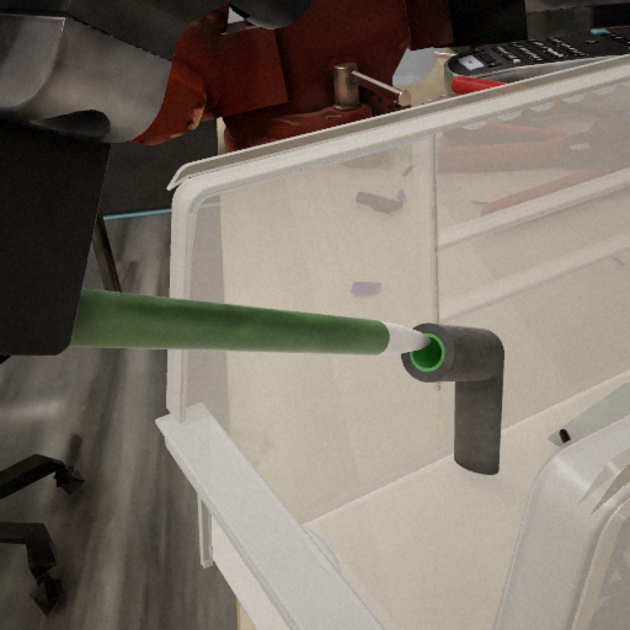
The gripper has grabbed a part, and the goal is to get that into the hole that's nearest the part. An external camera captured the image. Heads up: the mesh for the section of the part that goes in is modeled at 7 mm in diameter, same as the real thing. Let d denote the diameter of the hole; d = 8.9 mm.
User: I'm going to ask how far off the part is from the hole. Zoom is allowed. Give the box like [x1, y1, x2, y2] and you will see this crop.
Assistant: [340, 280, 470, 410]
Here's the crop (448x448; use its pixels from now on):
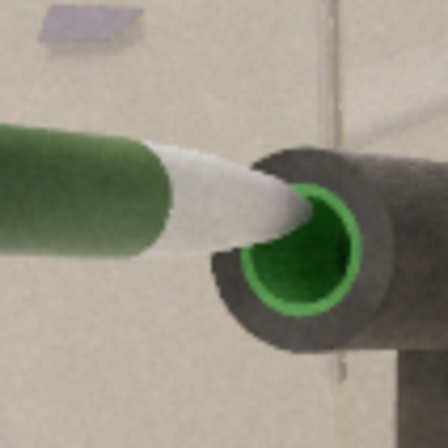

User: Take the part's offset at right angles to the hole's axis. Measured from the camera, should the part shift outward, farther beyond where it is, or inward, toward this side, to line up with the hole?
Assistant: Outward

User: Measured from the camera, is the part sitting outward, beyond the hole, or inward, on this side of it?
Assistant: Inward

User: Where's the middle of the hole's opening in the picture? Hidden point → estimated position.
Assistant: [300, 249]

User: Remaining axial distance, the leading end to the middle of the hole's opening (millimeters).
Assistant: 2.6 mm

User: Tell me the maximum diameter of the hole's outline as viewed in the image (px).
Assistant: 111

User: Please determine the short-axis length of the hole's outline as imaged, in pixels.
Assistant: 100

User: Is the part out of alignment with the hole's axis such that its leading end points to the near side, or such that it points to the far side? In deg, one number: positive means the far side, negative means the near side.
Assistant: 0

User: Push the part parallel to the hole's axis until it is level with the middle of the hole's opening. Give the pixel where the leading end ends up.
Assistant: [320, 212]
